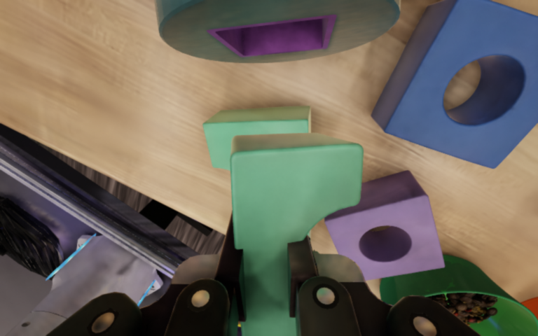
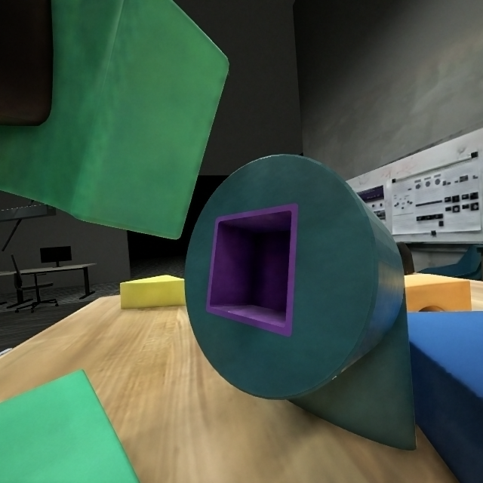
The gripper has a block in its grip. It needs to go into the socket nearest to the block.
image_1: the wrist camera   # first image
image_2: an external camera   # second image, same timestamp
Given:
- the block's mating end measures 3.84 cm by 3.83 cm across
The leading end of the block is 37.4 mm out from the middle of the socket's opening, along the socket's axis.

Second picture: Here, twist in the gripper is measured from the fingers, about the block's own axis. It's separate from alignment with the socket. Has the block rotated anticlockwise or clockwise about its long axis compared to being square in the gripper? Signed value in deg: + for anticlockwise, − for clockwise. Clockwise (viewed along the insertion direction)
-8.7

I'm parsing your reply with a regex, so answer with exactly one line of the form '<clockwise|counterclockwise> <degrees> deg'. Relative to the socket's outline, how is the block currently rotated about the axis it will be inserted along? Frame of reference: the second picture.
clockwise 16.9 deg

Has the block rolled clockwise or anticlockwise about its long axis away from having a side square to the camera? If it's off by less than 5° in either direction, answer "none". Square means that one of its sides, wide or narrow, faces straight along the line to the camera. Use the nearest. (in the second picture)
Anticlockwise

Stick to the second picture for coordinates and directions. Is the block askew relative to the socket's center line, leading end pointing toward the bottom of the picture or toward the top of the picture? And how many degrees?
0.2° down
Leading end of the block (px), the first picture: (284, 137)
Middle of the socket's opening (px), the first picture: (276, 41)
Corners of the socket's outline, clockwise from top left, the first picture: (213, 31), (329, 17), (322, 48), (243, 55)
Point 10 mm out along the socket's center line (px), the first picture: (277, 66)
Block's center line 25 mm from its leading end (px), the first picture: (286, 204)
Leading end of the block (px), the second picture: (172, 159)
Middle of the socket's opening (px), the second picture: (245, 264)
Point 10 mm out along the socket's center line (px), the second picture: (226, 261)
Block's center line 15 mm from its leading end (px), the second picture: (111, 129)
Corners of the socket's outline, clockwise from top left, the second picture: (218, 221), (291, 209), (285, 328), (209, 306)
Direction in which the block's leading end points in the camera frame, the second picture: [0.70, 0.18, 0.69]
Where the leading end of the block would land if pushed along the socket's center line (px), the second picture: (258, 201)
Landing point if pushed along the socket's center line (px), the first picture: (280, 16)
